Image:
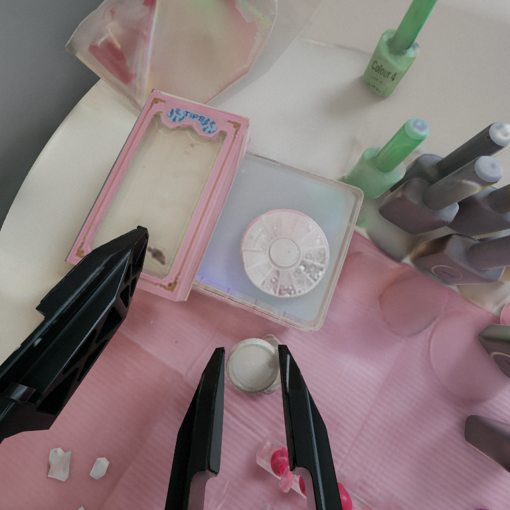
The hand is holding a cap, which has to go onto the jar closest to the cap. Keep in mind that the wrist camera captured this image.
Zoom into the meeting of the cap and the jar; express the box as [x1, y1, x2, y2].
[190, 300, 320, 430]
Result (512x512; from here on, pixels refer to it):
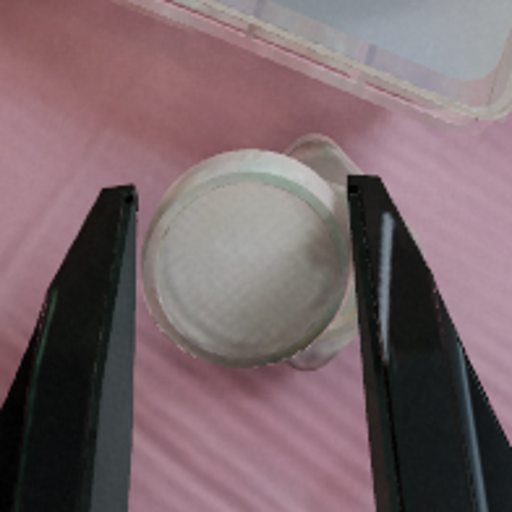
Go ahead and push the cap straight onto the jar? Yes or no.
No. Swing the cap's back end 10° toward the camera, pivoting on its leading end. Shift the cap 10 mm right and 8 mm away from the camera. Then slide it straight on.
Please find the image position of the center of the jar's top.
(313, 262)
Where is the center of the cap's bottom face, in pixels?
(247, 247)
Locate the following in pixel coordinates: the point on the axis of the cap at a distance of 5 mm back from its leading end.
(247, 264)
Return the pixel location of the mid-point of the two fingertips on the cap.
(246, 187)
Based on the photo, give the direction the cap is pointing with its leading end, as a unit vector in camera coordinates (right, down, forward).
[0.01, -0.01, 1.00]
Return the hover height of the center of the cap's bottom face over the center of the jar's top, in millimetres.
18 mm
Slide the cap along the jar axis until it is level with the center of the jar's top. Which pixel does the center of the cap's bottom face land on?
(249, 216)
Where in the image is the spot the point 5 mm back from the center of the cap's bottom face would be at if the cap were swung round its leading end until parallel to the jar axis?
(247, 258)
